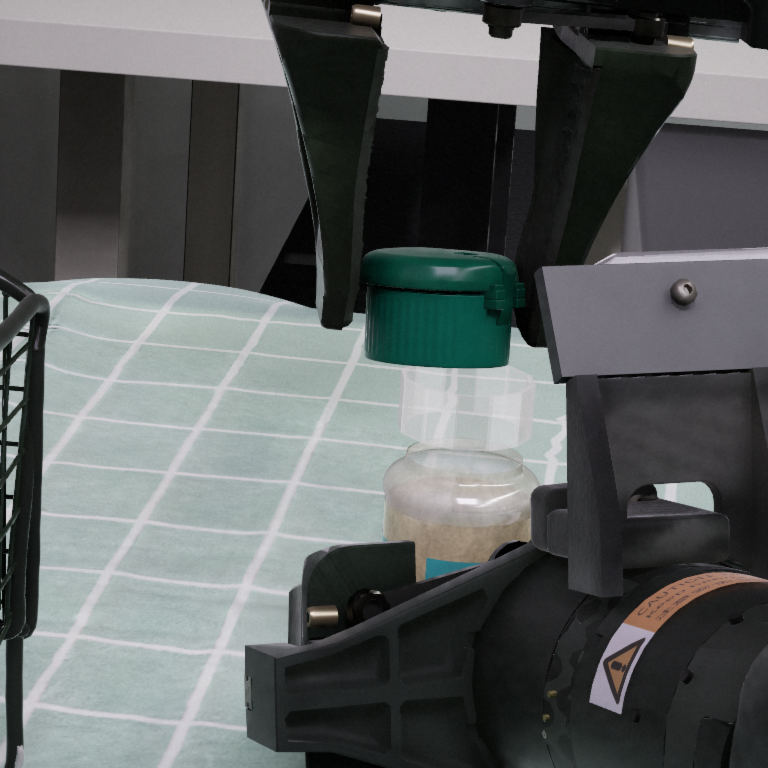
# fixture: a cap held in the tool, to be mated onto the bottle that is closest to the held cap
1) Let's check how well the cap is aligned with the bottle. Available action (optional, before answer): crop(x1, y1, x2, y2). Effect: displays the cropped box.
crop(250, 190, 640, 580)
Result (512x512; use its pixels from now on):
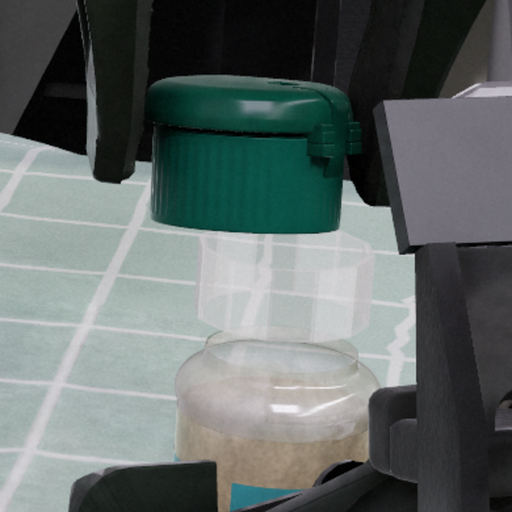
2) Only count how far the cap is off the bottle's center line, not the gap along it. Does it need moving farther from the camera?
Yes.
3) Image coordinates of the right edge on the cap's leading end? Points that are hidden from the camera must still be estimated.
(339, 229)
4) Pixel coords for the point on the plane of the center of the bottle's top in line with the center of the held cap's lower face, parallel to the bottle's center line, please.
(242, 248)
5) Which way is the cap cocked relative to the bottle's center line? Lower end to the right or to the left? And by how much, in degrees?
Right, 1.5 deg
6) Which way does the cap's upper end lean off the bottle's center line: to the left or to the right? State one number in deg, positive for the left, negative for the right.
1.5
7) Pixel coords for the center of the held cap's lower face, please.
(244, 224)
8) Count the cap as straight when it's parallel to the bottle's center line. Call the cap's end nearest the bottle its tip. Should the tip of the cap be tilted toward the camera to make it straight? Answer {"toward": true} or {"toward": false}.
{"toward": false}
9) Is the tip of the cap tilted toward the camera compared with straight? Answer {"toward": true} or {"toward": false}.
{"toward": true}
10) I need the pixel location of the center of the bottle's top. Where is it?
(286, 245)
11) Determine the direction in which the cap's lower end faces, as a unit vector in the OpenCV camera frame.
[-0.05, 0.99, 0.11]
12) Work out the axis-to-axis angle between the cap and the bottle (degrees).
10.3 deg
